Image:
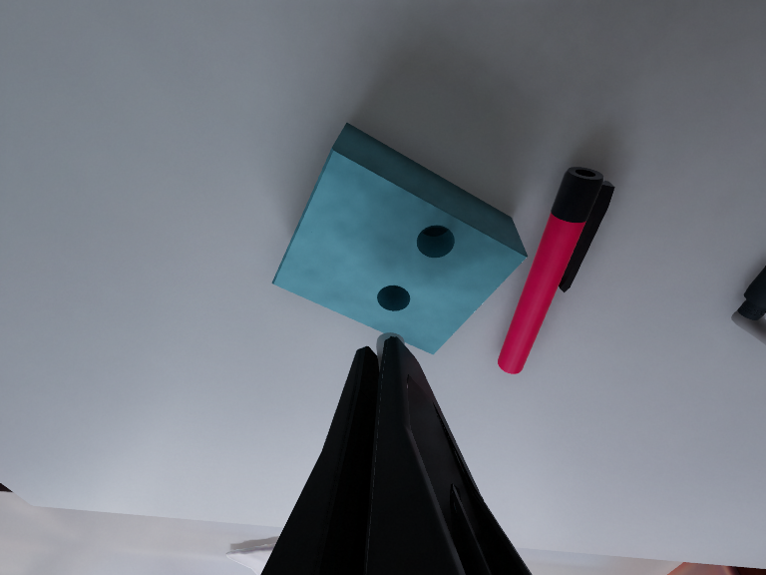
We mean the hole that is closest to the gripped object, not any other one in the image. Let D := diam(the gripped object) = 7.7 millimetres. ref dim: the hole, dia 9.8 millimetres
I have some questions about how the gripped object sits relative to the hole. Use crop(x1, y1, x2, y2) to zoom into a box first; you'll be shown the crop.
crop(340, 270, 450, 380)
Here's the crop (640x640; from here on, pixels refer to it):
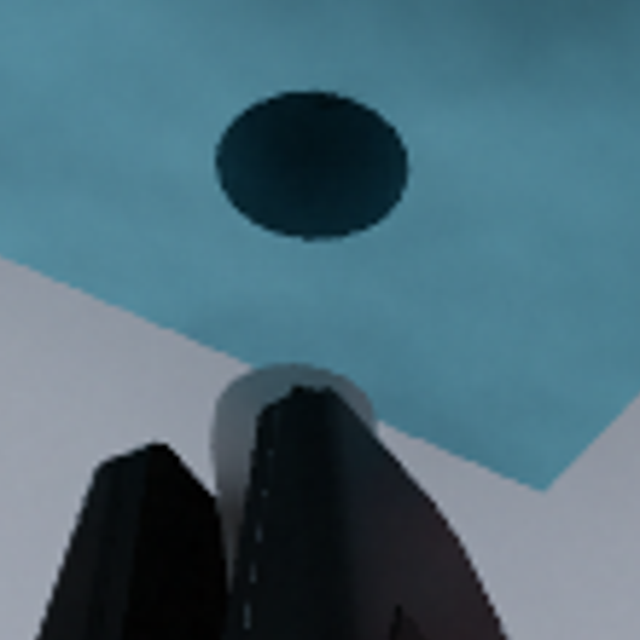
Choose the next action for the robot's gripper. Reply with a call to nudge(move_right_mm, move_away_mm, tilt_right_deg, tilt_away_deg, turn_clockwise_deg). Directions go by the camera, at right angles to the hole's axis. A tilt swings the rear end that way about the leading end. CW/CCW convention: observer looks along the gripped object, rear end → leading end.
nudge(-0.2, -4.9, -1, -1, 0)
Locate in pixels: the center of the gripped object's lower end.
(294, 419)
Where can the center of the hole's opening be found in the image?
(312, 167)
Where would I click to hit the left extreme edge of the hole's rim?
(214, 159)
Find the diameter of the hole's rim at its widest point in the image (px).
194 px
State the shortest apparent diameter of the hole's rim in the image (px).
148 px
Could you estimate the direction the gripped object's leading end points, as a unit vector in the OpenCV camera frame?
[0.07, -0.63, 0.77]
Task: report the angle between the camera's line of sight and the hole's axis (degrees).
39.5°
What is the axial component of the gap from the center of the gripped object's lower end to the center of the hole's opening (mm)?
13.1 mm
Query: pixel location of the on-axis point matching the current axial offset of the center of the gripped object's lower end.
(296, 346)
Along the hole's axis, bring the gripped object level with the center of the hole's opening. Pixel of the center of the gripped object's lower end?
(310, 239)
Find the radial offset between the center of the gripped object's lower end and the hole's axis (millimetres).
4.9 mm
